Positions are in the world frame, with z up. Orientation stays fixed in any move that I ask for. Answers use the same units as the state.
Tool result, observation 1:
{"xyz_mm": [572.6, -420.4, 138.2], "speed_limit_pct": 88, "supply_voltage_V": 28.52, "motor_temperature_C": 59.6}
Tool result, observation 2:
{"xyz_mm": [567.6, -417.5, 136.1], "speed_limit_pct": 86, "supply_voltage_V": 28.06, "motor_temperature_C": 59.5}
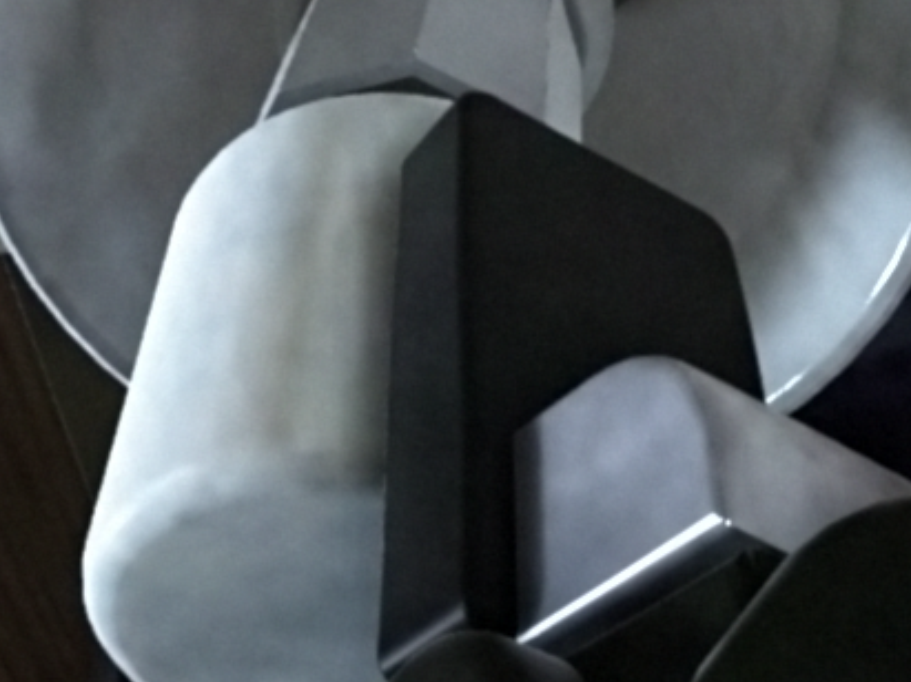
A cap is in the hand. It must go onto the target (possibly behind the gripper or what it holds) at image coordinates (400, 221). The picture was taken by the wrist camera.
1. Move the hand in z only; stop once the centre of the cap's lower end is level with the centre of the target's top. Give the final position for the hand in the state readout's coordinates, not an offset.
[567.6, -417.5, 131.0]
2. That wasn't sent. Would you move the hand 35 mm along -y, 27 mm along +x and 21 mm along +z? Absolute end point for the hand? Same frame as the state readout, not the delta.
[594.6, -452.5, 157.1]
